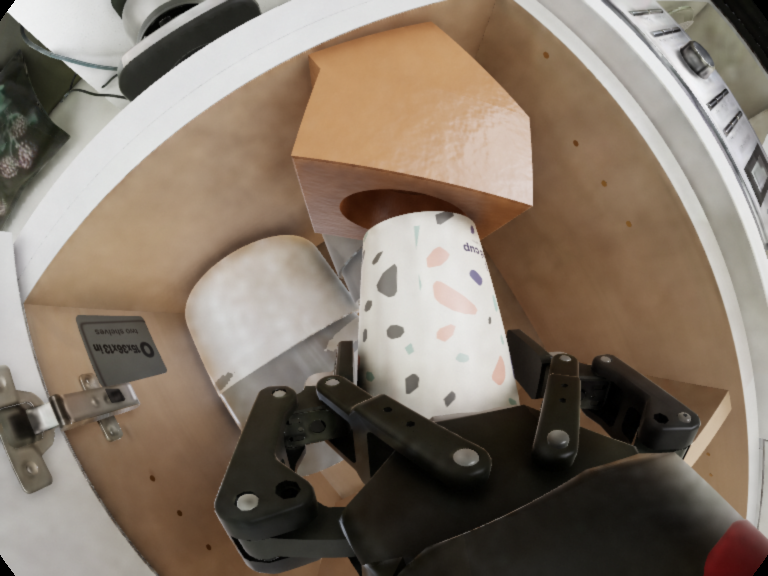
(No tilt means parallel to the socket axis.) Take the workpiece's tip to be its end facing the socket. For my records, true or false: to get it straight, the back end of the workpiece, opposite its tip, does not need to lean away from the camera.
False
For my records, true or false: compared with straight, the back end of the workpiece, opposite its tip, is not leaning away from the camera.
True
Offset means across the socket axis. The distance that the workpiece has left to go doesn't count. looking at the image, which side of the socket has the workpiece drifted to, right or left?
right
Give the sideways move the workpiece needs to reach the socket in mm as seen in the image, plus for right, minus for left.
-10 mm
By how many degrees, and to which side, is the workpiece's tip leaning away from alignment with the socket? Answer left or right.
13 degrees, left
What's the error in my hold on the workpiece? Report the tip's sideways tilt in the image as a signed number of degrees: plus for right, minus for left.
-13°
